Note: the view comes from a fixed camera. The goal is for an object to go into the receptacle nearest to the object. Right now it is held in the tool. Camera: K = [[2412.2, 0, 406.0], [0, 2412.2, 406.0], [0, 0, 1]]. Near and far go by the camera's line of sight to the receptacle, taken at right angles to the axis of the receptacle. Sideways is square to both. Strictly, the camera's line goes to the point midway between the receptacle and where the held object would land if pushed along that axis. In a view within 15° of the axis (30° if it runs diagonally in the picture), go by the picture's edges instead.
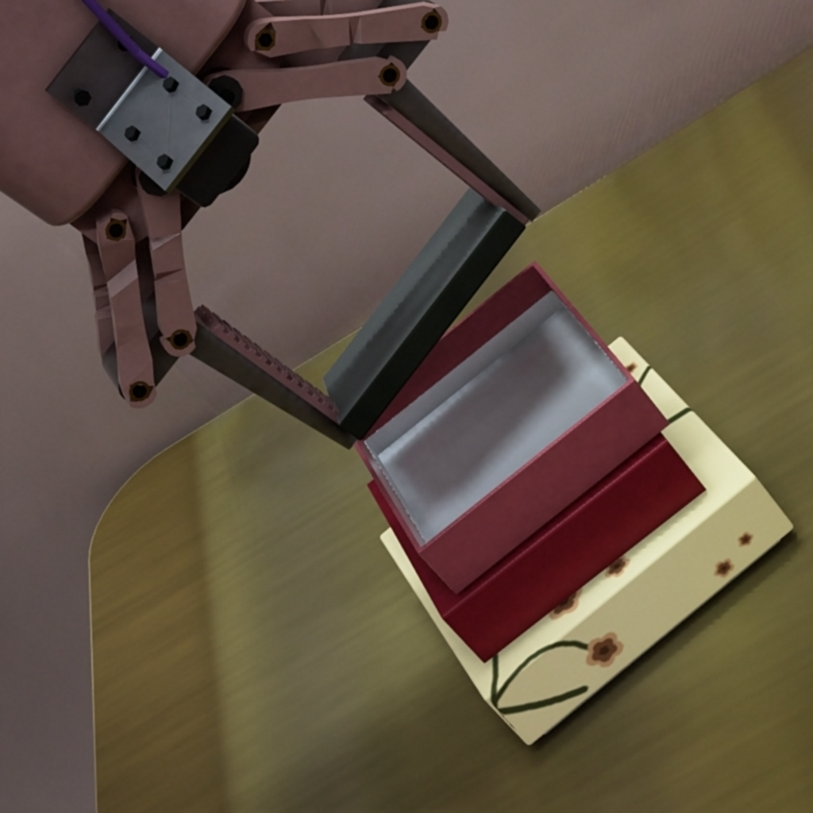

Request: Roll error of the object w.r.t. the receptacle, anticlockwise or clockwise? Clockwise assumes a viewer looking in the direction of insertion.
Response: anticlockwise
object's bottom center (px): (428, 315)

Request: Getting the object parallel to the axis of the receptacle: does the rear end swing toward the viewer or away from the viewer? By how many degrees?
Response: toward, 22°
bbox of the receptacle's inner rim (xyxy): [341, 263, 630, 548]

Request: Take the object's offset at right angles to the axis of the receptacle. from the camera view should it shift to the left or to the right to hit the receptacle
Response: to the left

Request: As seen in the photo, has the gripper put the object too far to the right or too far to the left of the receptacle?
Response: It has put it too far to the right.
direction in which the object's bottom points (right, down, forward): [0.79, 0.59, 0.18]
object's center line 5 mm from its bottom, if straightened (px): (419, 304)
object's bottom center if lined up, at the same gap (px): (416, 327)

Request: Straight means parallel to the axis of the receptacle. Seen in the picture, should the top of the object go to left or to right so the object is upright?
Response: right

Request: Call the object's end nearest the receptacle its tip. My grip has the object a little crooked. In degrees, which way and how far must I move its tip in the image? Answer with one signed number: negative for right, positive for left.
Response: 12°
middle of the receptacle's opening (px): (479, 400)
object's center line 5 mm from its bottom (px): (415, 305)

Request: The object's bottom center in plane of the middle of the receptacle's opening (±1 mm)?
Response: no
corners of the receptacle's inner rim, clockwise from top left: (341, 418), (533, 263), (630, 380), (419, 548)

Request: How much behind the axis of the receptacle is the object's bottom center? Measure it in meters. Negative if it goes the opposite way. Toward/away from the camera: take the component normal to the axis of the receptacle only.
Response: 0.0006
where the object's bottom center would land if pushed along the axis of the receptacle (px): (490, 388)
